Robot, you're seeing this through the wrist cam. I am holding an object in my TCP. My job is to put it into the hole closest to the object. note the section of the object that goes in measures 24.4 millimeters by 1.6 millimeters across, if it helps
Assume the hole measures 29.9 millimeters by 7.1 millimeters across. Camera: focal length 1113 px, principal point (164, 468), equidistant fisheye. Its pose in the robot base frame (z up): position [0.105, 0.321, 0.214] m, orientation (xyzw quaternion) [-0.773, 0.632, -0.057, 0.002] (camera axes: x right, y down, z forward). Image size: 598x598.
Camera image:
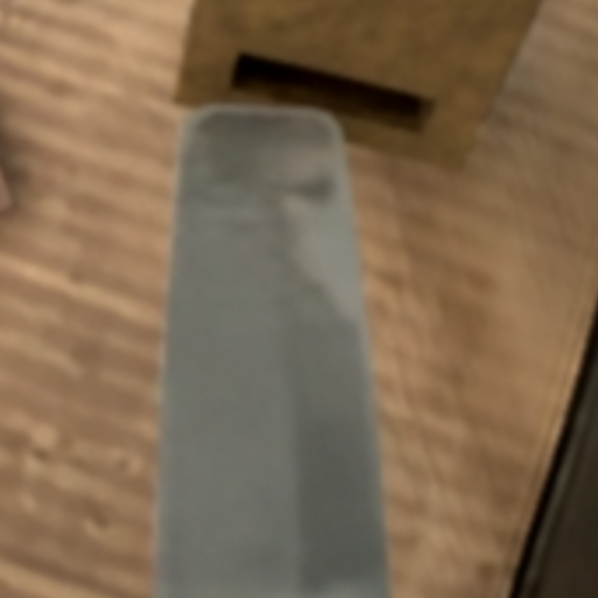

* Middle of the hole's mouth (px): (333, 93)
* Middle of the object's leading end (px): (262, 109)
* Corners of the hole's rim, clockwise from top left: (236, 51), (438, 100), (423, 135), (227, 88)
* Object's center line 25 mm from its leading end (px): (267, 242)
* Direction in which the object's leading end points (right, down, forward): [0.03, -0.88, 0.47]
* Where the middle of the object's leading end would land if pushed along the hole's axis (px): (264, 92)
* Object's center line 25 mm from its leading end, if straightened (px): (247, 232)
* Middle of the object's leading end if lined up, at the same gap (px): (332, 110)
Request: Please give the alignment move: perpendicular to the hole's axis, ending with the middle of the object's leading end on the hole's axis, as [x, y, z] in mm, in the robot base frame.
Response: [1.3, -9.5, 2.5]
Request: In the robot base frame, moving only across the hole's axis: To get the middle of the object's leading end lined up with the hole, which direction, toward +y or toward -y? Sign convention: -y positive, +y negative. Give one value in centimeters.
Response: 0.95
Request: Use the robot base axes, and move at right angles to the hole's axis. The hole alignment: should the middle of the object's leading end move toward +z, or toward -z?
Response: +z
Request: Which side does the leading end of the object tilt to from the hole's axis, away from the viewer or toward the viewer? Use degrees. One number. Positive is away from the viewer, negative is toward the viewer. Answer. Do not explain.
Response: -4
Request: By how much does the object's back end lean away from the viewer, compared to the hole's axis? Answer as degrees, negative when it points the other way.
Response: 4
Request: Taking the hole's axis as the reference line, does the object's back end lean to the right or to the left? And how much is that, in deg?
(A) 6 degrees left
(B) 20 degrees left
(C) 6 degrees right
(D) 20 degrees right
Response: C
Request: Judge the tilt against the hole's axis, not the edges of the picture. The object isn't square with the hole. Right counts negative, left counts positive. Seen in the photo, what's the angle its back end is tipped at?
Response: -6°
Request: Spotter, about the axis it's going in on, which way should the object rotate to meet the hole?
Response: Clockwise
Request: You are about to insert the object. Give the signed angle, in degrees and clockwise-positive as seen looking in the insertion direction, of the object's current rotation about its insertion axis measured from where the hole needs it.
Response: -8°
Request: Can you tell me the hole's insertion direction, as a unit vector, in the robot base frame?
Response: [0.89, 0.00, -0.45]
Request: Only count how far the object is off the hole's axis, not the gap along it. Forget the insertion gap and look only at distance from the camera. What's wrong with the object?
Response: Too far from the camera.
